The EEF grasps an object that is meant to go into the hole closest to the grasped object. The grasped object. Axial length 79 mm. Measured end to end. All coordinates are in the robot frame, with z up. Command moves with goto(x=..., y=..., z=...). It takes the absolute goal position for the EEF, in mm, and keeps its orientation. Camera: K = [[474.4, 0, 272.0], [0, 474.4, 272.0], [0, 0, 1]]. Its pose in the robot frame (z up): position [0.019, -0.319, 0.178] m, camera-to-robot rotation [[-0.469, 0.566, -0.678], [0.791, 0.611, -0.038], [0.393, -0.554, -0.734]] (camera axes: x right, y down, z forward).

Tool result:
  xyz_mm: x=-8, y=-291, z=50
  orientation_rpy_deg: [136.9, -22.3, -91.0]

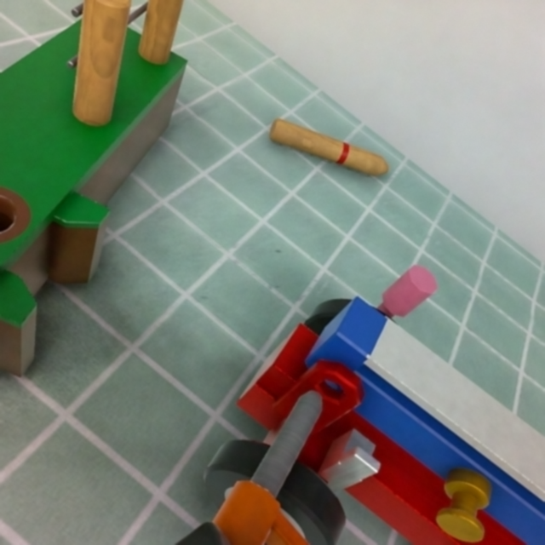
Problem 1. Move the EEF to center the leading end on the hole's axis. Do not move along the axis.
goto(x=-8, y=-287, z=48)
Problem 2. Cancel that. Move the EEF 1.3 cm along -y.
goto(x=-8, y=-304, z=50)
